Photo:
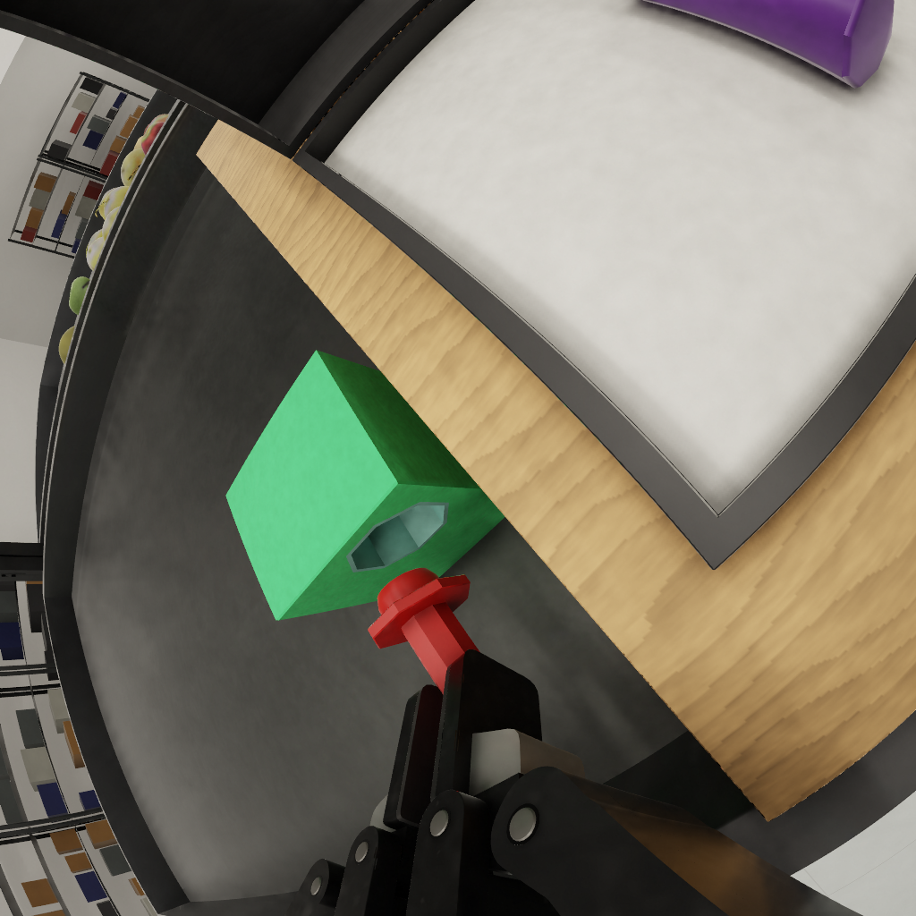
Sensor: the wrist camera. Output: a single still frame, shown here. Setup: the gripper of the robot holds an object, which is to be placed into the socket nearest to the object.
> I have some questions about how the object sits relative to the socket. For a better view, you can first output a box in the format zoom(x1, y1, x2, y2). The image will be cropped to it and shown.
zoom(220, 400, 500, 680)
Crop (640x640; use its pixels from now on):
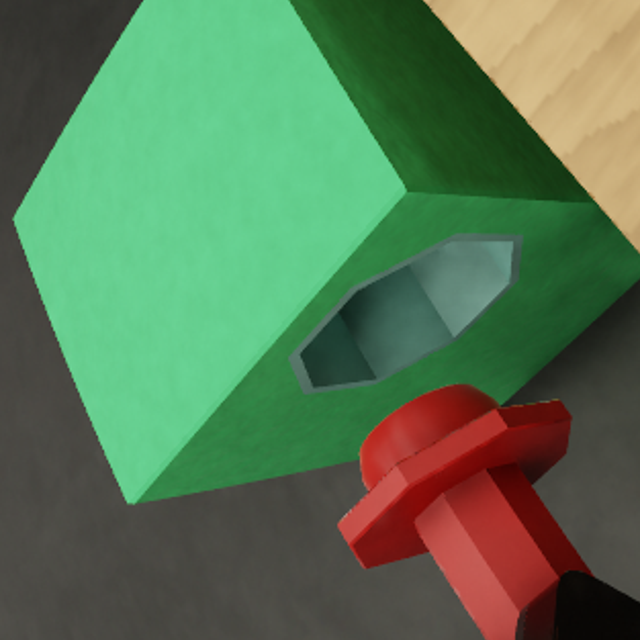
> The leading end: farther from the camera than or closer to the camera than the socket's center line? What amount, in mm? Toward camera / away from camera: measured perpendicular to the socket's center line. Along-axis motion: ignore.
6.3 mm closer
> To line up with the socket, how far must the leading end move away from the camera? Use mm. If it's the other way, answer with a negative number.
6.3
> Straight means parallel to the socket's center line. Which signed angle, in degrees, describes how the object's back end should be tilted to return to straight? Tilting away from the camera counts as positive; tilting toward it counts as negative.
+4°
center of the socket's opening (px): (410, 317)
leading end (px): (418, 423)
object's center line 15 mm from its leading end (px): (486, 530)
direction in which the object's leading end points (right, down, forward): [-0.54, -0.68, 0.49]
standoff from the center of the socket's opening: 14.2 mm
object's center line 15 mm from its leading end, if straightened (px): (486, 532)
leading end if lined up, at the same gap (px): (468, 409)
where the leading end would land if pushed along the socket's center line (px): (359, 325)
